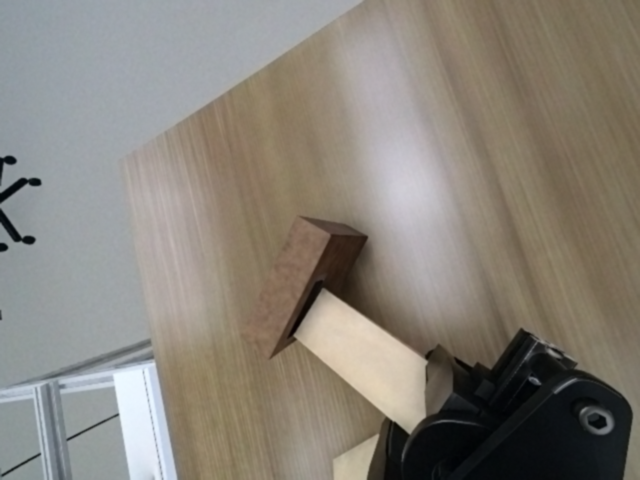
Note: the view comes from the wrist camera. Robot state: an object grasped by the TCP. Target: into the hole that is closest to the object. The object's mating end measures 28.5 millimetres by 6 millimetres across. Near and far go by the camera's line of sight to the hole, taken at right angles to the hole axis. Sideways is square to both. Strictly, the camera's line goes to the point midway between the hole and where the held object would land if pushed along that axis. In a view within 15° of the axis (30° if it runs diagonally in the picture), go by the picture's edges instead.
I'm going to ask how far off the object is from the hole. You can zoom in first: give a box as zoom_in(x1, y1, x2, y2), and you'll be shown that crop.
zoom_in(270, 220, 490, 440)
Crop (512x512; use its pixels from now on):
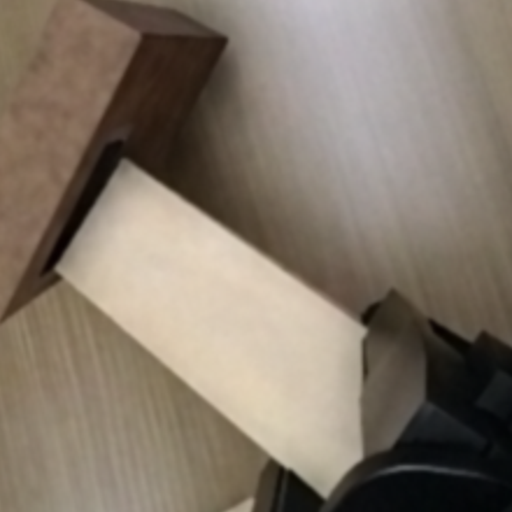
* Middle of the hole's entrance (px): [82, 207]
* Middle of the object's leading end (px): [89, 211]
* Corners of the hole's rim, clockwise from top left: [105, 144], [126, 137], [62, 262], [37, 279]
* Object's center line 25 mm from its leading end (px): [181, 281]
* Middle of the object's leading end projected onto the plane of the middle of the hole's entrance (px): [87, 210]
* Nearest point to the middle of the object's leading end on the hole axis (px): [84, 208]
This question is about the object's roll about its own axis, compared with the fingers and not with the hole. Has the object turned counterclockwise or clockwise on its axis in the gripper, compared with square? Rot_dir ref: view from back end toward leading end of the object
Clockwise
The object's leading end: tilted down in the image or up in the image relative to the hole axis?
Up
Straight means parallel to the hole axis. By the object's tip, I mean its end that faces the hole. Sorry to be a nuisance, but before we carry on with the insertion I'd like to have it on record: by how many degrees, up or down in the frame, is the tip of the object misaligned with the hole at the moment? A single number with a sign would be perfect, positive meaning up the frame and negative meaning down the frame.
+2°
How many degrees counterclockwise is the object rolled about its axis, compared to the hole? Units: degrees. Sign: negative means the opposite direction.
-16
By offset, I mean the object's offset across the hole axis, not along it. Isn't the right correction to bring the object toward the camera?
Yes
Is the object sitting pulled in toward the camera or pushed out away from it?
Pushed out away from the camera, 4.8 mm.
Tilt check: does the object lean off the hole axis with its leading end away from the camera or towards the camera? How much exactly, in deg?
3 degrees away
